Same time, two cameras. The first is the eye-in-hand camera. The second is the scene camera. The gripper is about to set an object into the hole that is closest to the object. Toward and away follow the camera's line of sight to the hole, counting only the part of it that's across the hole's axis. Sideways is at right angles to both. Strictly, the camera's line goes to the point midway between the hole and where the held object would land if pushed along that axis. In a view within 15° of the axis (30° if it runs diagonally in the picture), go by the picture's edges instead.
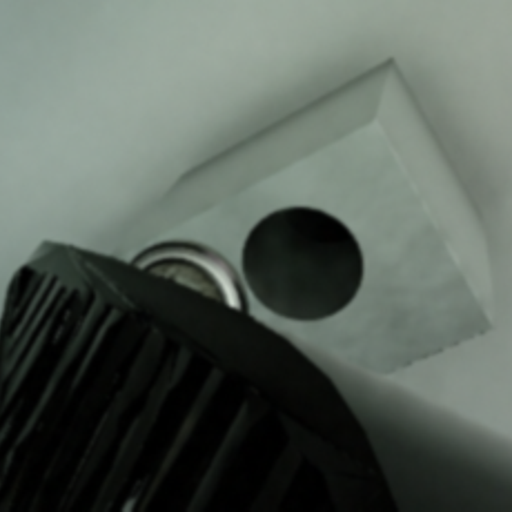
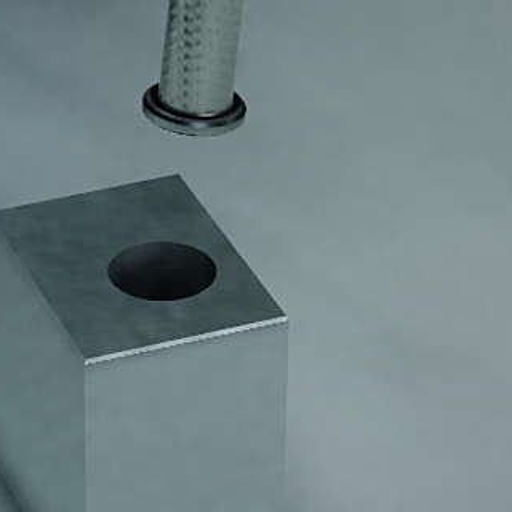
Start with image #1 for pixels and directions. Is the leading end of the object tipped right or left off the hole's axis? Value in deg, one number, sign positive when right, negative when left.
6

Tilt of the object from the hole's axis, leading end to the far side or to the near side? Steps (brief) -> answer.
Leading end at (185, 303)
10 mm back along its center line: (153, 333)
If it were straight, that would be at (161, 342)
The difference has a component of 4.1 px to the near side
At about 8.57 px/mm, that's 4.1 / 8.57 = 0.5 mm
Its tail end leans asin(0.5 / 10) = 3° that way, so its leading end points to the far side
Answer: Far side

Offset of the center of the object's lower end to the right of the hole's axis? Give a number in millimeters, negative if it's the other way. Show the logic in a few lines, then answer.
Leading end at (185, 303), hole at (301, 265)
Gap along the axis ≈ 20.7 mm
Pushed straight in, it lands at (223, 240)
Its miss has a component of 80.8 px left
Scale that way ≈ 7.69 px/mm
Offset = 80.8 / 7.69 = 10.5 mm
Answer: -10.5
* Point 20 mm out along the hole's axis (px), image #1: (277, 330)
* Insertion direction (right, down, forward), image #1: [0.24, -0.29, 0.93]
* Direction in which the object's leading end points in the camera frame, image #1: [0.32, -0.20, 0.93]
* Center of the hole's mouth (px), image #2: (162, 270)
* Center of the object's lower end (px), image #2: (193, 113)
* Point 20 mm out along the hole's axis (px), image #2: (162, 152)
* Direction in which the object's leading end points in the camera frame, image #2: [-0.10, 0.86, 0.50]
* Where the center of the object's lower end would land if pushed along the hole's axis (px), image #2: (192, 235)
